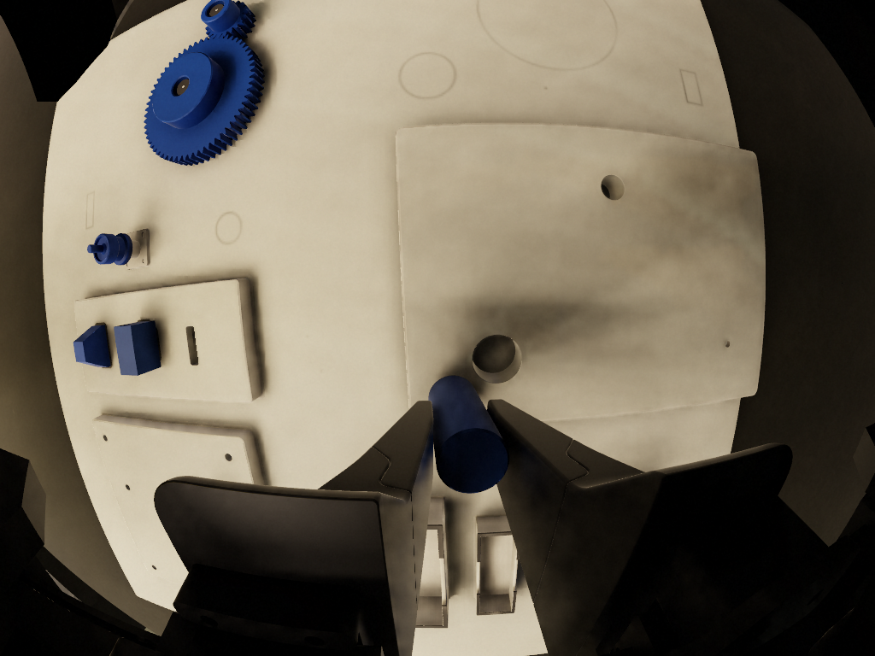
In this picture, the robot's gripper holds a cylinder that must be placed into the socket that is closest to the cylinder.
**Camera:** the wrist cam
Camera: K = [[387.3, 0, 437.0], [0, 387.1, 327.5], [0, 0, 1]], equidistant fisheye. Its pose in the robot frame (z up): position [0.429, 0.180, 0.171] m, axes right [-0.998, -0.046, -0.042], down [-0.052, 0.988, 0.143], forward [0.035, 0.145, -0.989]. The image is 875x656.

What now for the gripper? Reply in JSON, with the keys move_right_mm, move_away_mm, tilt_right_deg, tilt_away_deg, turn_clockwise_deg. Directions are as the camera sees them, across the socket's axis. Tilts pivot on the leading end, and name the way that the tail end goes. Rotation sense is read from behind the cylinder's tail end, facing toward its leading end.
{"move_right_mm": 17.4, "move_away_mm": -9.9, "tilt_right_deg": -6, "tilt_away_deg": 0, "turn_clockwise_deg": 0}
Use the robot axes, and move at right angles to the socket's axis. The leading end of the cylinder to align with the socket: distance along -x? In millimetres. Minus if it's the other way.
14
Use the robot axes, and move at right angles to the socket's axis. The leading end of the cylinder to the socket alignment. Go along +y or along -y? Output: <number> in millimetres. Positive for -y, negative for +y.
14
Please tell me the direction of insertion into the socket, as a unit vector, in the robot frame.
[0.00, 0.00, -1.00]
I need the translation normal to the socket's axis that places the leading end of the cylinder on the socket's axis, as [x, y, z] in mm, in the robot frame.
[-14.4, -13.8, 0.0]
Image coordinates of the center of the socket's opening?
(497, 359)
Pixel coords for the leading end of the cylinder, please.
(452, 398)
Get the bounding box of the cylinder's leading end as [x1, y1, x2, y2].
[428, 375, 476, 420]
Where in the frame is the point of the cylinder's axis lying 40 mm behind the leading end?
(468, 446)
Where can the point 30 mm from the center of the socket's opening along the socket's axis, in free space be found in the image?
(509, 384)
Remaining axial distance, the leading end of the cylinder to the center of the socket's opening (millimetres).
Unclear when looking along the axis: about 0 to 15 mm. A look from the side would help.
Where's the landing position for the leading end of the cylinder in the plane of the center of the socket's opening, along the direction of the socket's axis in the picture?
(452, 396)
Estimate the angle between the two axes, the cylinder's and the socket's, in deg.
6°
